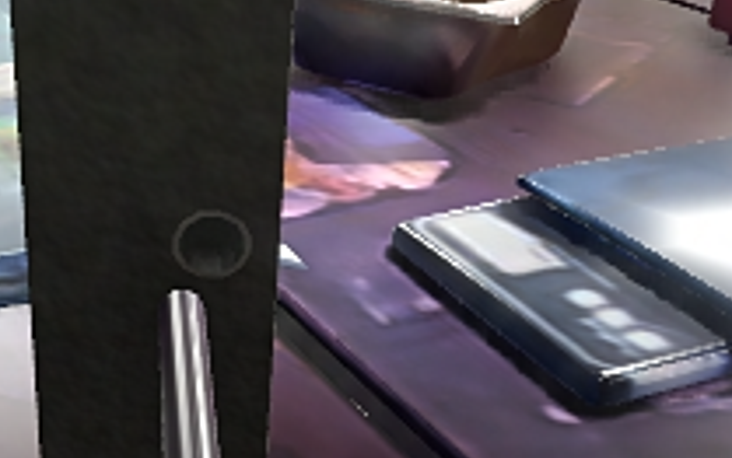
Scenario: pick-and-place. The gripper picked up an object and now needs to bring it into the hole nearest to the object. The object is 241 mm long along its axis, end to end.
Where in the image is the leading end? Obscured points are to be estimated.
x=180, y=309
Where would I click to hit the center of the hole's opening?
x=212, y=244
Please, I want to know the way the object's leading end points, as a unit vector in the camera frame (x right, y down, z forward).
[-0.05, -0.52, 0.85]
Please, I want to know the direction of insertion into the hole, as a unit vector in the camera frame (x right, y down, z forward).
[-0.03, -0.51, 0.86]
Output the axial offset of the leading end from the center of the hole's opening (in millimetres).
18
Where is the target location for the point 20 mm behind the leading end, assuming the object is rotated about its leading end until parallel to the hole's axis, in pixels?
x=187, y=372
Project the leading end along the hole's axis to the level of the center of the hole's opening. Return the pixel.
x=176, y=260
